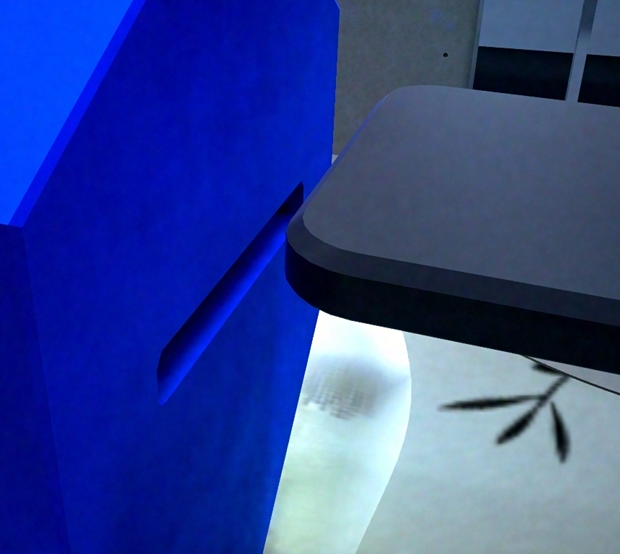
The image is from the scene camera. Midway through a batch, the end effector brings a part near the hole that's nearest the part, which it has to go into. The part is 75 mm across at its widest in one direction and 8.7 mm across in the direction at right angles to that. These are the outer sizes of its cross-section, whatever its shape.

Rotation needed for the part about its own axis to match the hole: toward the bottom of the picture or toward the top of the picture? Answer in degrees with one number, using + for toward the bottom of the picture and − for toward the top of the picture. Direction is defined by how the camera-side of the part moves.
-1

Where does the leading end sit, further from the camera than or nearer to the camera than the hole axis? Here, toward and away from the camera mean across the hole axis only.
Nearer

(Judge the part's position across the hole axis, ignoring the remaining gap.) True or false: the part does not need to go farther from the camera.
False

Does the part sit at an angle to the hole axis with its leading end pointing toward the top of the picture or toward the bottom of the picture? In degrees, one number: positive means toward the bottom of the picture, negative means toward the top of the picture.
-1
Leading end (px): (340, 166)
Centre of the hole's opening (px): (246, 271)
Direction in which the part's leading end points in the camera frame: [-0.95, -0.18, 0.25]
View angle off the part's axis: 78°
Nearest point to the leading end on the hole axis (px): (342, 287)
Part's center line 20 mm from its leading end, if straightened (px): (469, 182)
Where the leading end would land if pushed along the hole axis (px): (229, 151)
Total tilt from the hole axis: 1°
